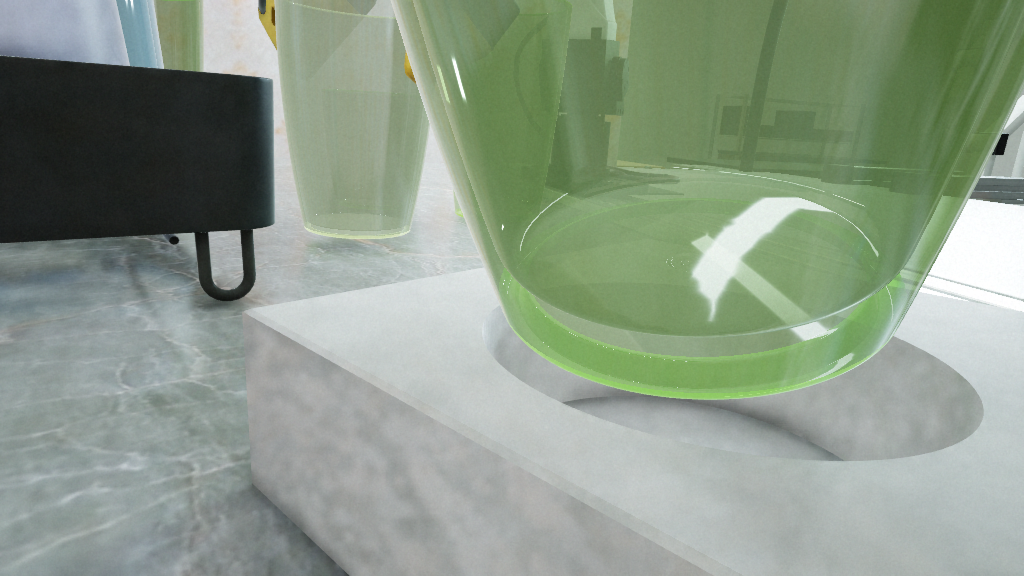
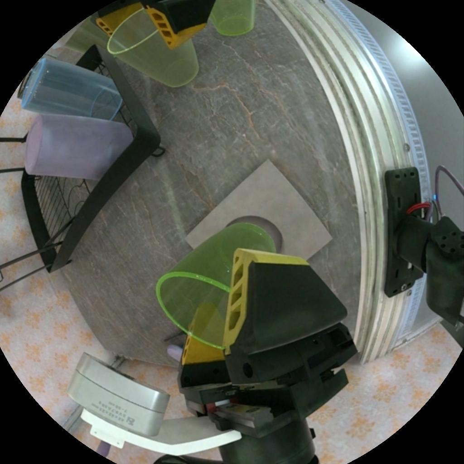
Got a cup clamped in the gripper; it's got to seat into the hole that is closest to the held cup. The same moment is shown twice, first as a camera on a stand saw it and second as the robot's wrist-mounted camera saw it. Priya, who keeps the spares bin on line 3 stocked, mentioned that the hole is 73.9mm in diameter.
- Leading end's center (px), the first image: (685, 281)
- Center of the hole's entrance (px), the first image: (706, 340)
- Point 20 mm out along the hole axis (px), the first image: (725, 220)
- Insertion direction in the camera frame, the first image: [-0.06, 0.96, 0.26]
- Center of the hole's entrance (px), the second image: (250, 249)
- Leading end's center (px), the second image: (246, 249)
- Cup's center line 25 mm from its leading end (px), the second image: (238, 263)
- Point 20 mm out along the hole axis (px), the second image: (249, 256)
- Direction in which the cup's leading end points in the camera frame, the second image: [0.35, -0.45, 0.82]
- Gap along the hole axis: 9.1 mm
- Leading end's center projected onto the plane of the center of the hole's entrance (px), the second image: (247, 246)
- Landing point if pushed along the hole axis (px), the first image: (678, 333)

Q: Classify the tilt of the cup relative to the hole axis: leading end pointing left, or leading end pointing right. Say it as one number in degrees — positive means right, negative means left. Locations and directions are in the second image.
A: 9

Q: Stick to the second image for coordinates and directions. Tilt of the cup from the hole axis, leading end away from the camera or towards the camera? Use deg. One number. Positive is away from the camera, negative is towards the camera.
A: -16

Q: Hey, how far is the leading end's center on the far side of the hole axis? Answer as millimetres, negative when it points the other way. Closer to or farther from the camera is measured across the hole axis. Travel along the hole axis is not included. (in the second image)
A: -2.2

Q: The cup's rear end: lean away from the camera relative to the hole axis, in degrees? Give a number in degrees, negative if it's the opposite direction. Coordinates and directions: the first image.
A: -17
